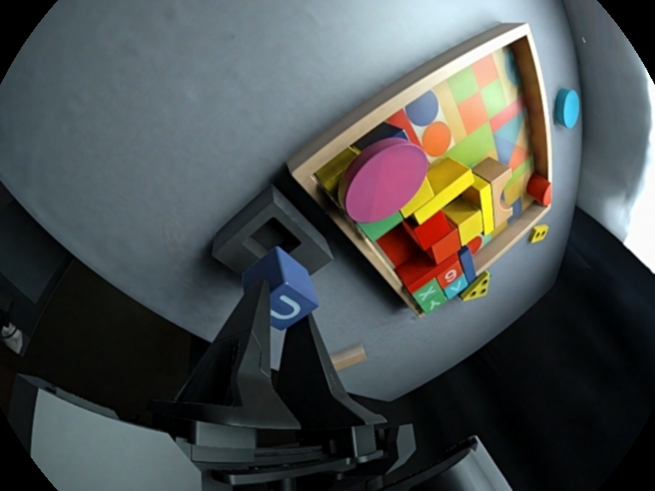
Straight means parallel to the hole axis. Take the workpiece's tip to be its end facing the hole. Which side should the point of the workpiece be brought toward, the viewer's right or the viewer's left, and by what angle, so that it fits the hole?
The viewer's right, 3°
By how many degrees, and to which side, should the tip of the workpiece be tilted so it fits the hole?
3° to the right
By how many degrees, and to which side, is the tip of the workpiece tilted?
3° to the left
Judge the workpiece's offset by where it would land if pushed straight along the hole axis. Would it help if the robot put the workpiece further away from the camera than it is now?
No
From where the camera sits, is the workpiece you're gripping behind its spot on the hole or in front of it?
Behind
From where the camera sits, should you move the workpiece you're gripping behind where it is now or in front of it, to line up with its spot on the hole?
In front
